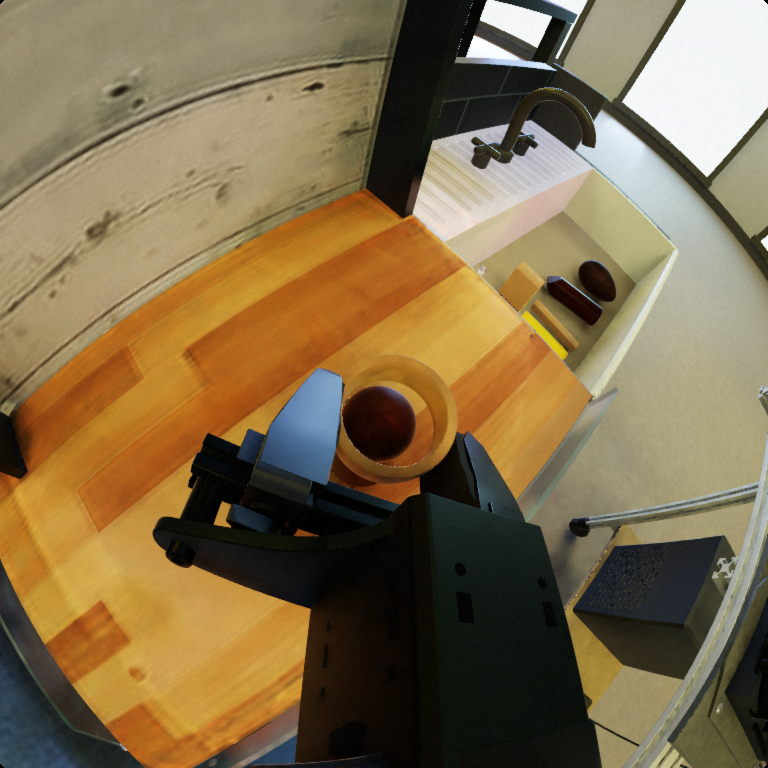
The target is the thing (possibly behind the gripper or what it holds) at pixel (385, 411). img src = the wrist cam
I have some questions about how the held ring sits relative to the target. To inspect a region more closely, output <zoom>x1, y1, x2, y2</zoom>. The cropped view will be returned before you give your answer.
<zoom>310, 340, 500, 530</zoom>
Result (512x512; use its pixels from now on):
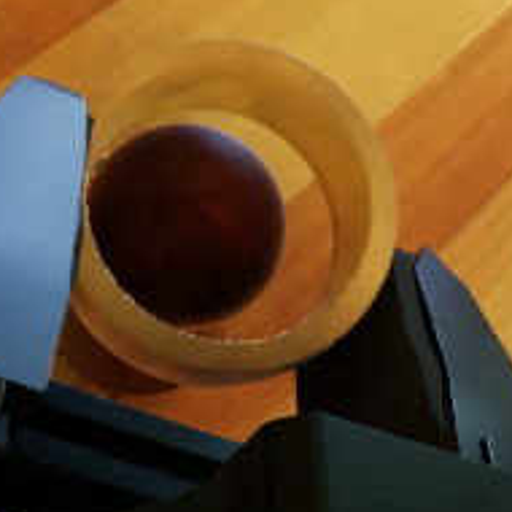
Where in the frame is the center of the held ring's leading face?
[208, 230]
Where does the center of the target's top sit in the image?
[203, 193]
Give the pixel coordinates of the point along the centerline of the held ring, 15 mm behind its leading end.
[231, 197]
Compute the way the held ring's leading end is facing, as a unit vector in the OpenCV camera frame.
[-0.17, 0.36, 0.92]
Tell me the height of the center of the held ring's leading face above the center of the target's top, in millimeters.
3.0 mm
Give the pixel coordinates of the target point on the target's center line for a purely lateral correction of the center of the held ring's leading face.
[207, 186]
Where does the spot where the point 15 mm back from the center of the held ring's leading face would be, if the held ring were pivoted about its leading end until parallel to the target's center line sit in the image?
[232, 195]
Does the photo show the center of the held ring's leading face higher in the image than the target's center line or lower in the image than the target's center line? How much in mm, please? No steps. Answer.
lower, 6.0 mm
